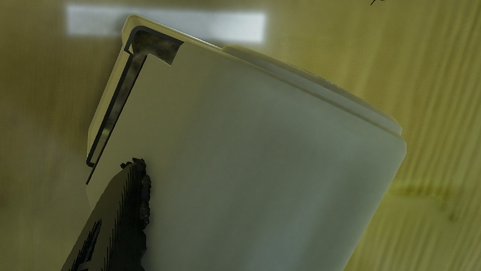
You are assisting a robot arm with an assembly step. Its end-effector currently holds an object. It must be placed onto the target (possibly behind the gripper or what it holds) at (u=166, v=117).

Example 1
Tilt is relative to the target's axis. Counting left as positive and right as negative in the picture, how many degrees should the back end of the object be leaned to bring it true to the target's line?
10°

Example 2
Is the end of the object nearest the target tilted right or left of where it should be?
left

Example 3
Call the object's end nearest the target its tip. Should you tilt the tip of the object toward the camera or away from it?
toward

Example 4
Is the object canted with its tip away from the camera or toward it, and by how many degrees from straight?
Tip away from the camera, 6°

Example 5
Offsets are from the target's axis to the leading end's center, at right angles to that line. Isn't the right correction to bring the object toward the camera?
Yes

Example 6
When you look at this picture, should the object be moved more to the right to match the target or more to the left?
left

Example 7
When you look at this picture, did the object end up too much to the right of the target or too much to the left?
right

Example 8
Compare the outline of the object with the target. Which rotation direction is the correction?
Counterclockwise
